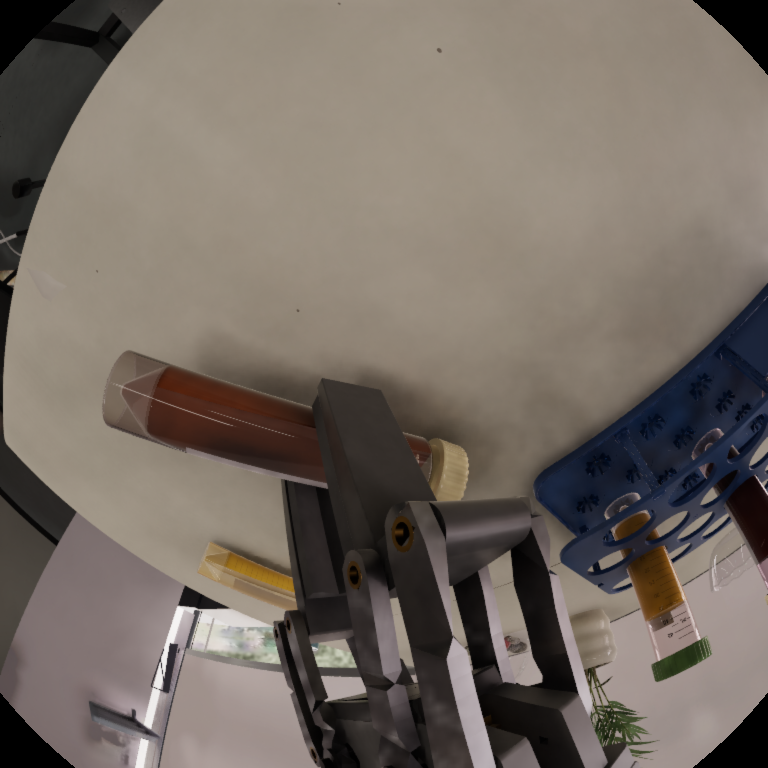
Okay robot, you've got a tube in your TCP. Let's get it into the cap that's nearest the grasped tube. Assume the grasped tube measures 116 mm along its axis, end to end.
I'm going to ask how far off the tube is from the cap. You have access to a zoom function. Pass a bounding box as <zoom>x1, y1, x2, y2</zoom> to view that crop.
<zoom>120, 240, 550, 670</zoom>
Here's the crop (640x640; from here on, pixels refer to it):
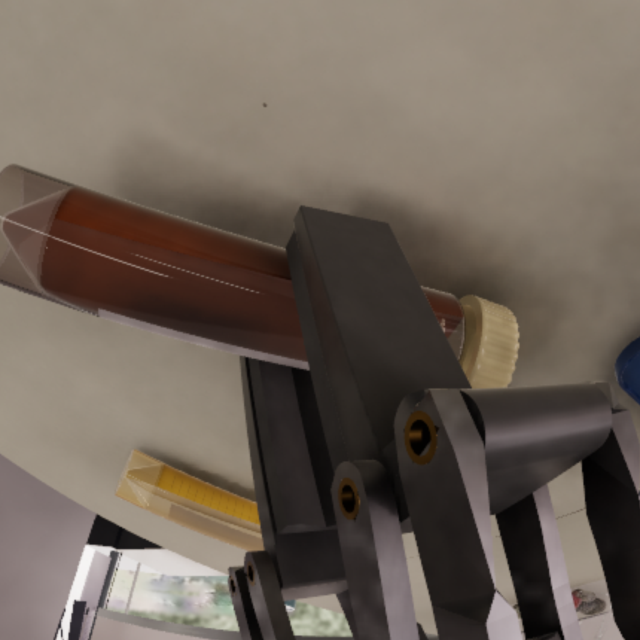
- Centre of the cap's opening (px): (451,353)
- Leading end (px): (437,341)
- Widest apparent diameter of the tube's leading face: 99 px
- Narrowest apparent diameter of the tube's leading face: 52 px
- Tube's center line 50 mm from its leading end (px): (257,301)
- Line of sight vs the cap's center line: 68°
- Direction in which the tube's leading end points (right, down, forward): [0.88, 0.29, 0.38]
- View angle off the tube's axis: 59°
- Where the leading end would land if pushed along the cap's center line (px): (452,346)
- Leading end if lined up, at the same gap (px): (435,348)
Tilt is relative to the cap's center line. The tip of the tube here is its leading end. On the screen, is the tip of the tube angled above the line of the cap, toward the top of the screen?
Yes
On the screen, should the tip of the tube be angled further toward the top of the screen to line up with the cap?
No
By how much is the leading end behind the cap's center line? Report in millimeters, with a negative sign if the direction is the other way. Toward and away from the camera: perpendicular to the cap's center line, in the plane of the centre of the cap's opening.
0.4
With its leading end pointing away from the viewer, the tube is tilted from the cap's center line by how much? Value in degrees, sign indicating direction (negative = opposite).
11
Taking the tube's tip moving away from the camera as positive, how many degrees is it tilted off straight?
11°
